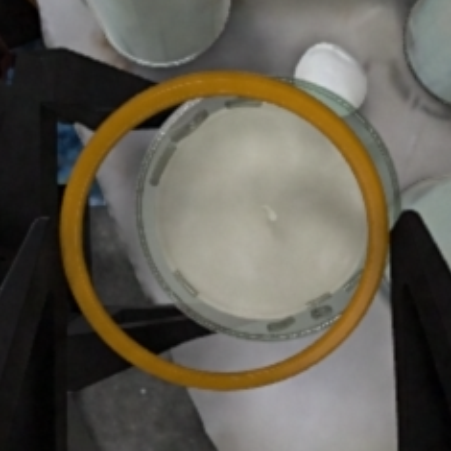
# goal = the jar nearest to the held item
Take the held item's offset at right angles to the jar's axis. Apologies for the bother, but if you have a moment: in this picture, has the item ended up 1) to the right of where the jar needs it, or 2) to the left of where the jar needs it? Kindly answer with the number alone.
2
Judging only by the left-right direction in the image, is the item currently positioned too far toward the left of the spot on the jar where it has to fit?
Yes
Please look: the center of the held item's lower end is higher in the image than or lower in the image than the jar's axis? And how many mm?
Lower, 6.5 mm
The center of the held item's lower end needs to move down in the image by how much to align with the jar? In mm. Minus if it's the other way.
-6.5
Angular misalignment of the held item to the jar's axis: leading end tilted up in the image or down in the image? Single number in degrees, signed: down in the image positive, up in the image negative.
-13.1
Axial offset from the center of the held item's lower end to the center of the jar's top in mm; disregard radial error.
Can't tell exactly when looking along the axis: probably 4 to 20 mm. A look from the side would settle it.
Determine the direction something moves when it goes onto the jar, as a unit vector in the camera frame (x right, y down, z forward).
[-0.01, 0.11, 0.99]
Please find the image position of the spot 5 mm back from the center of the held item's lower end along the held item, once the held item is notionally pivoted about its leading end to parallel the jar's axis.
[224, 234]
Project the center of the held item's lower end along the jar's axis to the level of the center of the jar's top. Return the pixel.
[225, 233]
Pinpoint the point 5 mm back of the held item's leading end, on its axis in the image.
[224, 239]
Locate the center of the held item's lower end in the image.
[224, 234]
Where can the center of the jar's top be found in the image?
[270, 207]
